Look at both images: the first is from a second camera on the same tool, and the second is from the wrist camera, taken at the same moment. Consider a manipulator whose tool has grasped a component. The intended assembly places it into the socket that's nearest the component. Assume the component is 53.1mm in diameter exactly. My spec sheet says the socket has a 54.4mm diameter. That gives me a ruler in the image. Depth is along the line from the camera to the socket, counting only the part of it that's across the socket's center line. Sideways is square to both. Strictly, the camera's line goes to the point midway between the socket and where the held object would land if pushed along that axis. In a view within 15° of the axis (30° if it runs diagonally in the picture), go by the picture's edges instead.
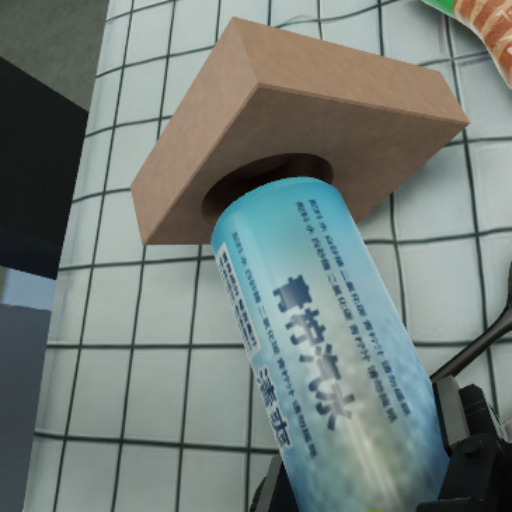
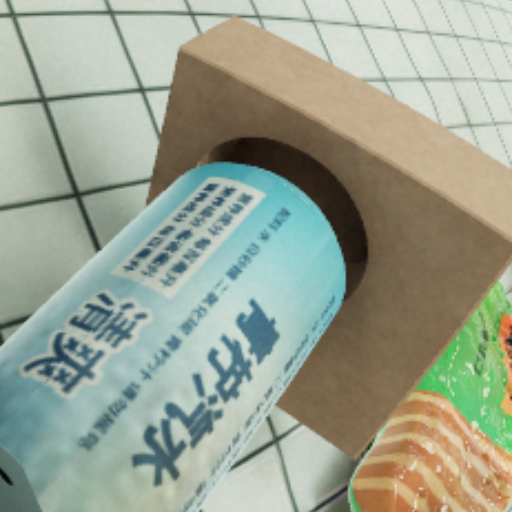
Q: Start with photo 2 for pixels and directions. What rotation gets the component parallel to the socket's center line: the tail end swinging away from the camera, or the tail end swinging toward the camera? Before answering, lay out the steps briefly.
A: Leading end at x=260, y=242
50 mm back along its center line: x=152, y=367
If it were straight, that would be at x=150, y=359
The difference has a component of 4.6 px away from the camera
At about 2.48 px/mm, that's 4.6 / 2.48 = 1.9 mm
Its tail end leans asin(1.9 / 50) = 2° that way, so its leading end points toward the camera
Answer: Toward
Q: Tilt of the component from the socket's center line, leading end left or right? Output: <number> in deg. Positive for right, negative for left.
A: -2
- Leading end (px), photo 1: x=273, y=211
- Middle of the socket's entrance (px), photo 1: x=268, y=194
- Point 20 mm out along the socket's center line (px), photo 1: x=284, y=238
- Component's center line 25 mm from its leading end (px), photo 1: x=296, y=268
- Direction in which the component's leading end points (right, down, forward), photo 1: [-0.36, -0.80, 0.47]
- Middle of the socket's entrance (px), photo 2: x=273, y=229
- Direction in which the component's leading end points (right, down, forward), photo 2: [0.59, -0.65, 0.49]
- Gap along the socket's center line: 7.9 mm
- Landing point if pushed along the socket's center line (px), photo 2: x=274, y=227
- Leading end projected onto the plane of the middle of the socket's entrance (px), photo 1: x=267, y=194
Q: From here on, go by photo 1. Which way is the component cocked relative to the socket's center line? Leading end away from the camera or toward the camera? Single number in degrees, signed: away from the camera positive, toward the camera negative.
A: -1
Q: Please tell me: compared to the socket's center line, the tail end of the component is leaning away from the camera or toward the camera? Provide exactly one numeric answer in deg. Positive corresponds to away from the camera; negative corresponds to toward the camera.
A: 1
